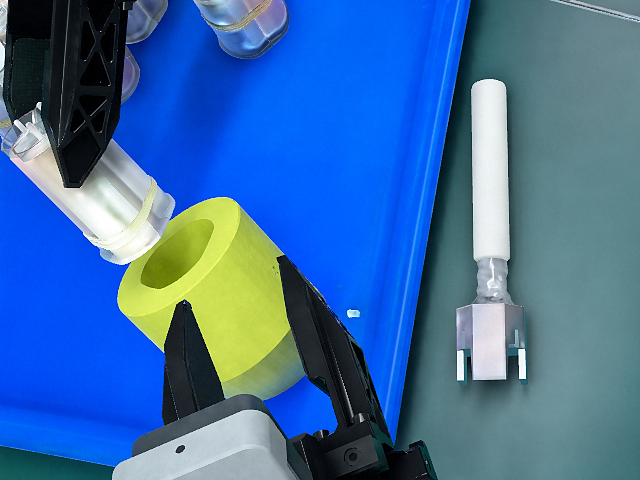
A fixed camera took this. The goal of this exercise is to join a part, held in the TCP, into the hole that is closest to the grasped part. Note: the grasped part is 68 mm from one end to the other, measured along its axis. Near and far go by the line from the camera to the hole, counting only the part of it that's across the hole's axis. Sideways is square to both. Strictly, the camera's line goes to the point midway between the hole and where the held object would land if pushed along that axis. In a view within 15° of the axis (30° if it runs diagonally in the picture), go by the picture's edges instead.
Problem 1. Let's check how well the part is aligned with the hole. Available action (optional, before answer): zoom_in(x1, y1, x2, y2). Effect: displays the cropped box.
zoom_in(20, 40, 320, 340)
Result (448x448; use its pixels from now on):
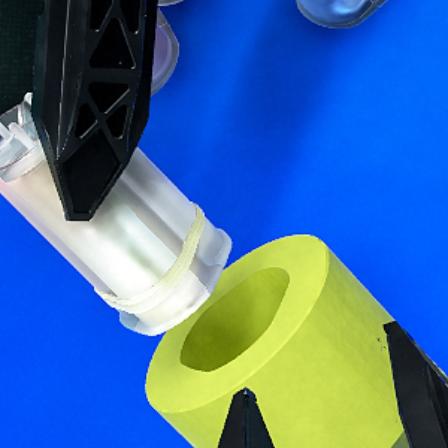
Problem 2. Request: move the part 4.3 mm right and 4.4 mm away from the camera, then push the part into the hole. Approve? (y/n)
No. That move goes the wrong way. Swing the part's tail end 4 degrees away from the camera, pivoting on its leading end. Shift the part 4.3 mm right and 4.4 mm toward the camera. Then push it straight in.
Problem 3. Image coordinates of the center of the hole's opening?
[234, 320]
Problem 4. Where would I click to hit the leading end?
[177, 284]
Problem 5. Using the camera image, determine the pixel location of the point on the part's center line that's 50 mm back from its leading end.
[57, 161]
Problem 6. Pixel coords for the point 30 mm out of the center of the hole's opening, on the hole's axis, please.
[163, 247]
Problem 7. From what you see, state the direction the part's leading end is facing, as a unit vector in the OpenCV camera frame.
[0.56, 0.64, 0.52]
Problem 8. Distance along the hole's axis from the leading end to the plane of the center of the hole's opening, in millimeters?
17.7 mm
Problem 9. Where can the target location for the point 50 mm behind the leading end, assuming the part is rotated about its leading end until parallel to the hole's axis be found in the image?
[54, 158]
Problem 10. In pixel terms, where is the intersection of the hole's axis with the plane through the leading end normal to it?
[193, 277]
